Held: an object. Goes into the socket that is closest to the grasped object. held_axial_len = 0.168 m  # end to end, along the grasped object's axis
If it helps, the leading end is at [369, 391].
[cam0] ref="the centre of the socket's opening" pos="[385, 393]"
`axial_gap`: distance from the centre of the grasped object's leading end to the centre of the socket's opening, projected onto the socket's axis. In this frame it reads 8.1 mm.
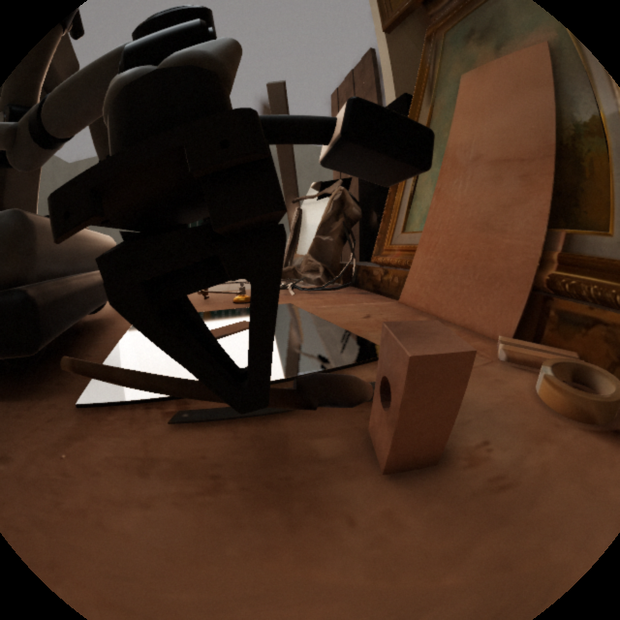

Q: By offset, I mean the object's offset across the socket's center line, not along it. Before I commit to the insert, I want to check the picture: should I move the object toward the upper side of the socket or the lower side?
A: Move it toward the lower side in the picture.
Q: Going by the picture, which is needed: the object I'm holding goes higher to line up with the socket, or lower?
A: lower
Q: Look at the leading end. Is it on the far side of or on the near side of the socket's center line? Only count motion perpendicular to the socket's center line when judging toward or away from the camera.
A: Far side
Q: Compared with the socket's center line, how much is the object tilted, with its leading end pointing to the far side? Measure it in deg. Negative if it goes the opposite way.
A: 13
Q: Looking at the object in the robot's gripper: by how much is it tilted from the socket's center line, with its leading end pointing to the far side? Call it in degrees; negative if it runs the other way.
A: 13
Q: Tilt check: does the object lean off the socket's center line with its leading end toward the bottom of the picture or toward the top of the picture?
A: Down
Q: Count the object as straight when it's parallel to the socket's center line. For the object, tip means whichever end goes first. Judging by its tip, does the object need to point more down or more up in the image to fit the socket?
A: up
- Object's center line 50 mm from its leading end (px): [276, 388]
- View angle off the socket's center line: 72°
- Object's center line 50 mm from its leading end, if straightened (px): [276, 394]
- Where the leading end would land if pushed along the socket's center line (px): [383, 390]
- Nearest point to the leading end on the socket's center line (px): [370, 394]
